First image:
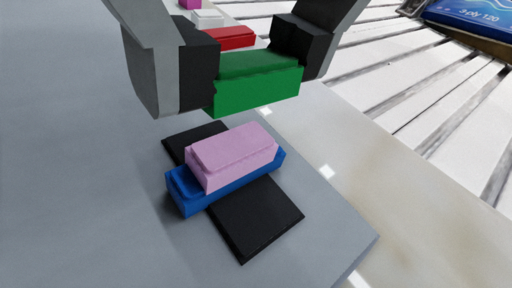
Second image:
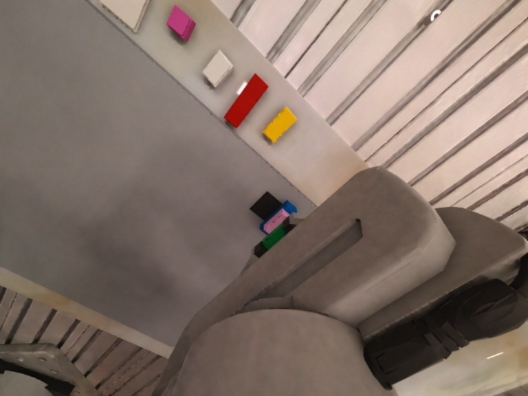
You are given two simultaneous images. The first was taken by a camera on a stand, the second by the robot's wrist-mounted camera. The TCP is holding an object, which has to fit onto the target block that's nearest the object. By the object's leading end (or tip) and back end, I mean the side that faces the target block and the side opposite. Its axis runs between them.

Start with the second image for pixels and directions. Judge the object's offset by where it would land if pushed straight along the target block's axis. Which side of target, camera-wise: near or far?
Near.
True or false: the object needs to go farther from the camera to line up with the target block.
True
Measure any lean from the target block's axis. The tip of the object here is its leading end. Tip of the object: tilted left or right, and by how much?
Right by 6°
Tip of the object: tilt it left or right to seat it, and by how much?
Left by 6°
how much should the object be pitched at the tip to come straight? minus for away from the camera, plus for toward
+11°
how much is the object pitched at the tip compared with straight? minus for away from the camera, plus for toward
-11°
